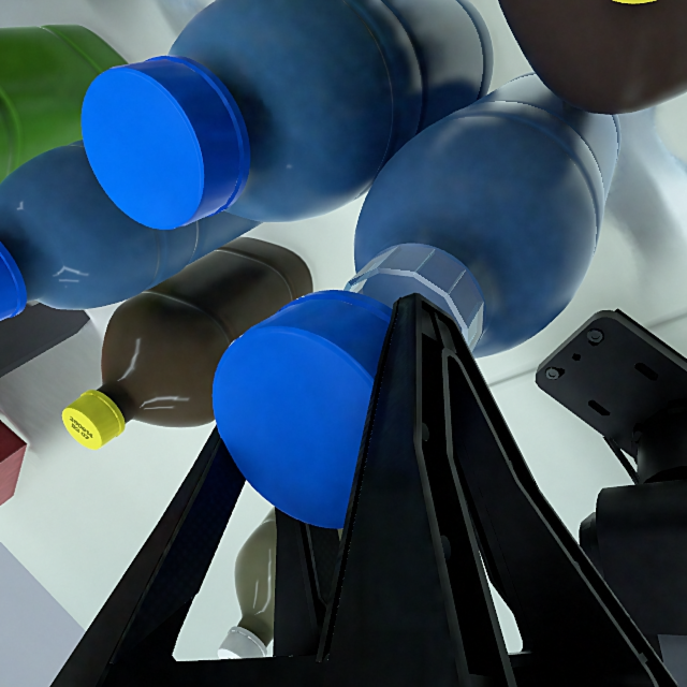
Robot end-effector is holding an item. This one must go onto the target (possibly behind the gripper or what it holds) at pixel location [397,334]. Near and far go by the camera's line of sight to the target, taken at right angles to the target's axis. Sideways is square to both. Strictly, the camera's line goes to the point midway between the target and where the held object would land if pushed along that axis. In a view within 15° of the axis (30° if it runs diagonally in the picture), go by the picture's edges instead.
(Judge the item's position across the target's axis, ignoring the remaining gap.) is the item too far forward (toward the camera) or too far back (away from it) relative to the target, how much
too far forward, 2.4 mm
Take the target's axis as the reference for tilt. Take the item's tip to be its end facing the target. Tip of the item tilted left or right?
Right
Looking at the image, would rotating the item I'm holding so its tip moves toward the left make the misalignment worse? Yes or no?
No
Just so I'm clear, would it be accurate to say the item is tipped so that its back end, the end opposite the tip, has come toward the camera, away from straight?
Yes
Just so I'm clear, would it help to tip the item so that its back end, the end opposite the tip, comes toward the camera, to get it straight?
No
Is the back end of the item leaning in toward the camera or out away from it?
toward
